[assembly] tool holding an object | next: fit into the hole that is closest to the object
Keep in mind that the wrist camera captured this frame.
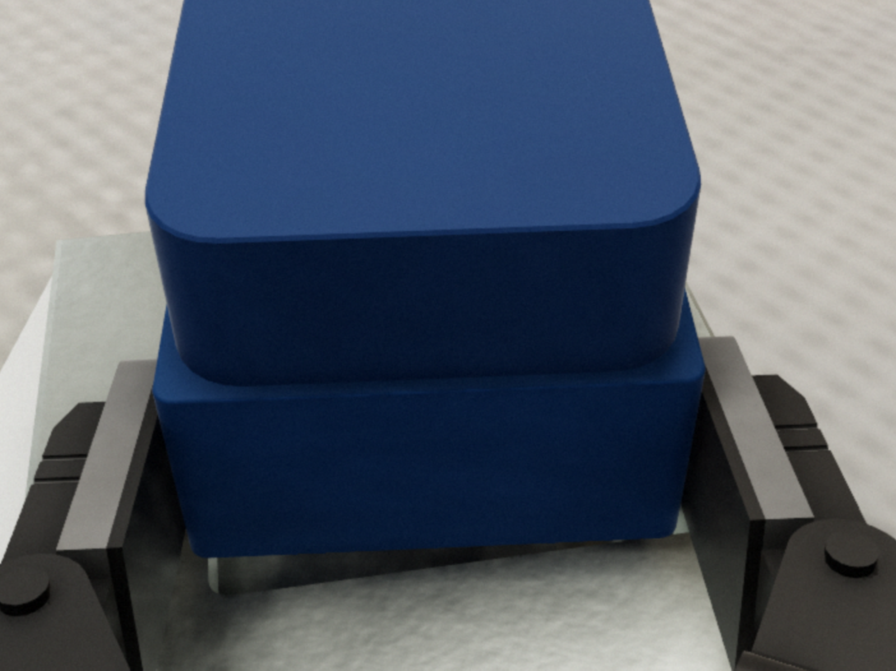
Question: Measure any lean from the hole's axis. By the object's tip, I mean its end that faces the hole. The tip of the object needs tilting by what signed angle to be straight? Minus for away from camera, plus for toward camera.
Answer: +6°

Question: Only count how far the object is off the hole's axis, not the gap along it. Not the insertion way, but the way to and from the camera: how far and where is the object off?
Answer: 2.8 mm too close to the camera

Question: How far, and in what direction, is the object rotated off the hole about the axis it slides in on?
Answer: 7 degrees clockwise

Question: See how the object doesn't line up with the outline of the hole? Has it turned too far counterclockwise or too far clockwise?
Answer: clockwise

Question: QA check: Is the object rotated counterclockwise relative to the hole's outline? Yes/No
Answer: No
